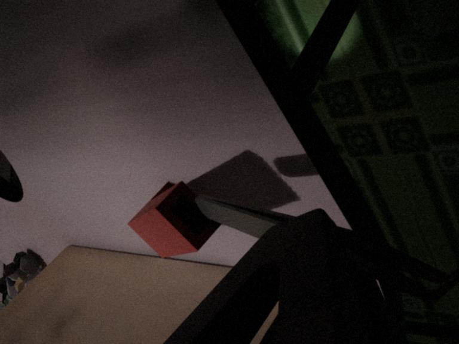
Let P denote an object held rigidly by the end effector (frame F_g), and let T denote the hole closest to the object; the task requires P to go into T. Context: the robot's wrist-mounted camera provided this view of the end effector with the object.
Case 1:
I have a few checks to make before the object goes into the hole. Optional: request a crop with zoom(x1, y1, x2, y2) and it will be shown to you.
zoom(150, 140, 250, 240)
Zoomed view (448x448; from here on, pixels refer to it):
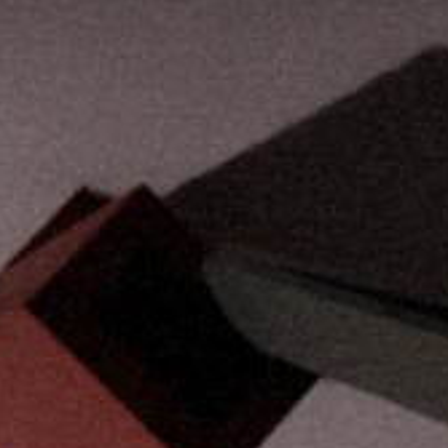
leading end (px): (228, 291)
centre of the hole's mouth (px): (180, 338)
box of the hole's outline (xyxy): [101, 258, 257, 419]
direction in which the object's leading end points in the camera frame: [-0.44, -0.07, 0.90]
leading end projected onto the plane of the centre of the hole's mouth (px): (214, 297)

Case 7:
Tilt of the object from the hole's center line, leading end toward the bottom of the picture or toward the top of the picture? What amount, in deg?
16 deg up

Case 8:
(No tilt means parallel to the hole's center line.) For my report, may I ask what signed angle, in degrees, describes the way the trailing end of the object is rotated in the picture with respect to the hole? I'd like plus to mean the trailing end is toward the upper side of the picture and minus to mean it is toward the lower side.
-16°

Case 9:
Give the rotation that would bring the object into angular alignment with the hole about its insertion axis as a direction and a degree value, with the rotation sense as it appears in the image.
anticlockwise 9 deg

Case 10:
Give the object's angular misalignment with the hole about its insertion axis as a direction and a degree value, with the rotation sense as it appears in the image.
clockwise 9 deg

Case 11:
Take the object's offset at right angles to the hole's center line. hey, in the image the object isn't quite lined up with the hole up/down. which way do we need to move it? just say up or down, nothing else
down

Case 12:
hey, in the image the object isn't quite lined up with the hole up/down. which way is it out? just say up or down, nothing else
up

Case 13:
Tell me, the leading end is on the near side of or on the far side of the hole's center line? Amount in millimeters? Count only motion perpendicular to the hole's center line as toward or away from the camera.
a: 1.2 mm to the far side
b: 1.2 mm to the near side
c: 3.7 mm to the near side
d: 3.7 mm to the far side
d

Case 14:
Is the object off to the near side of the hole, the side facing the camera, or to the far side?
far
